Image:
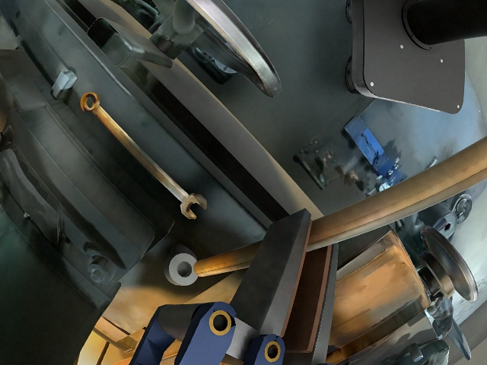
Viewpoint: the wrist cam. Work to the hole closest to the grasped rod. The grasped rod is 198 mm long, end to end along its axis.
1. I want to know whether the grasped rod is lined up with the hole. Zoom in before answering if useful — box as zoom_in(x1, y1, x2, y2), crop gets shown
zoom_in(140, 210, 240, 310)
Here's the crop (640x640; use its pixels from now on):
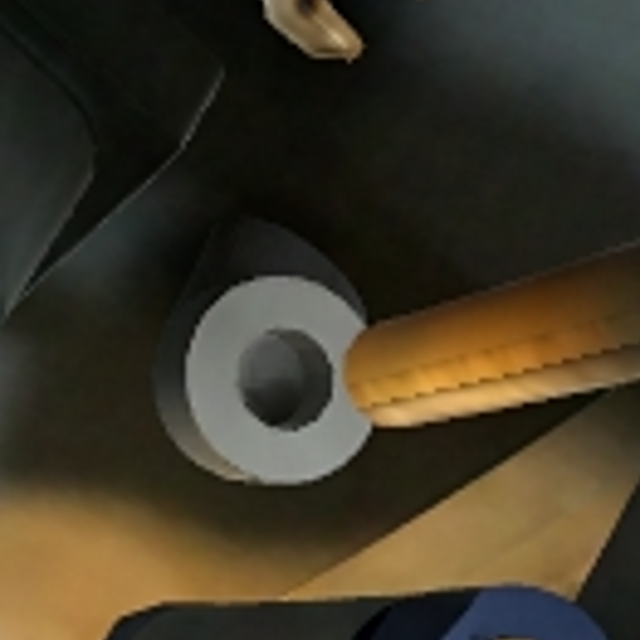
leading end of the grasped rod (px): [390, 375]
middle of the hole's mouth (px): [286, 379]
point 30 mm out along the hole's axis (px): [379, 371]
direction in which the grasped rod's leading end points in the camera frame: [-0.62, 0.41, 0.67]
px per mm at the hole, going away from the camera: 6.6
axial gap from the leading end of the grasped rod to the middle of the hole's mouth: 33.2 mm
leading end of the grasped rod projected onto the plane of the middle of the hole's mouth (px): [285, 383]
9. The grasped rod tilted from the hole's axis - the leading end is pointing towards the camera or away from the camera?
towards
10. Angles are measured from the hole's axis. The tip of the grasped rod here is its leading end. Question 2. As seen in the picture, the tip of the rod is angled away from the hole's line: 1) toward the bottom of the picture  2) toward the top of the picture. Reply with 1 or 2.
1
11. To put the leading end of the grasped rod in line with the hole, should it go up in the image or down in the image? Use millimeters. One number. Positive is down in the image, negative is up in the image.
-0.6
